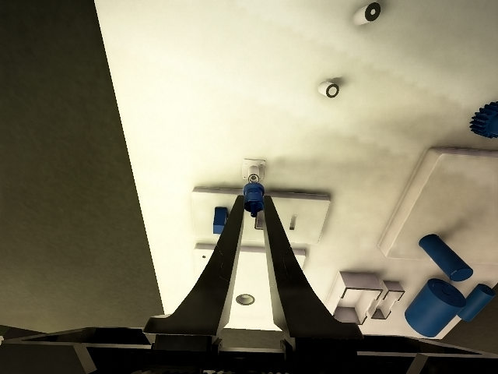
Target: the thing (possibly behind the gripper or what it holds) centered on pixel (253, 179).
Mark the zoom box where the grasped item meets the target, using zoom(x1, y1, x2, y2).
zoom(190, 160, 290, 260)
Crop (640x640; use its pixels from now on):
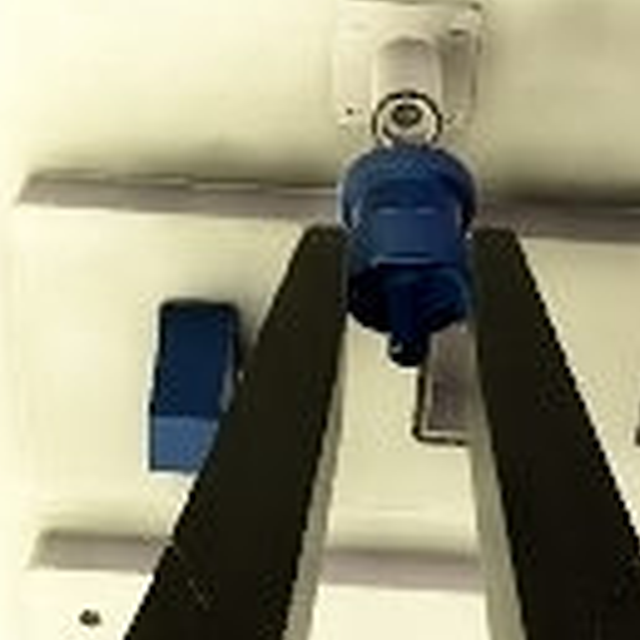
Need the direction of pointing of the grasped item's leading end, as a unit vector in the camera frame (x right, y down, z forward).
[0.01, -0.72, 0.69]
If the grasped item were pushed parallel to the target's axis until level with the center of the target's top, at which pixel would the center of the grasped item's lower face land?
(407, 107)
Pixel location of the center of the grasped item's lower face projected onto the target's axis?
(407, 206)
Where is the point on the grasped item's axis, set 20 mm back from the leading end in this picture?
(407, 342)
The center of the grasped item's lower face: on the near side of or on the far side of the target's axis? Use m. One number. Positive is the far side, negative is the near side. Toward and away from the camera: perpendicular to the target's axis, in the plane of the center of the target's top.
-0.0022
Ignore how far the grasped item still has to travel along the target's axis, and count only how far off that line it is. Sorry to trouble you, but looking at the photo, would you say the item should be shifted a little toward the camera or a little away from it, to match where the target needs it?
away
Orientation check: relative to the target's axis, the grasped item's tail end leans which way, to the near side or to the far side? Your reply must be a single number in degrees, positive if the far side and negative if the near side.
16
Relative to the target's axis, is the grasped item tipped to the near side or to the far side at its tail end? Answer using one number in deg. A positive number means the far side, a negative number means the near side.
16
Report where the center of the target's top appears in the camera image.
(406, 124)
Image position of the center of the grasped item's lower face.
(407, 188)
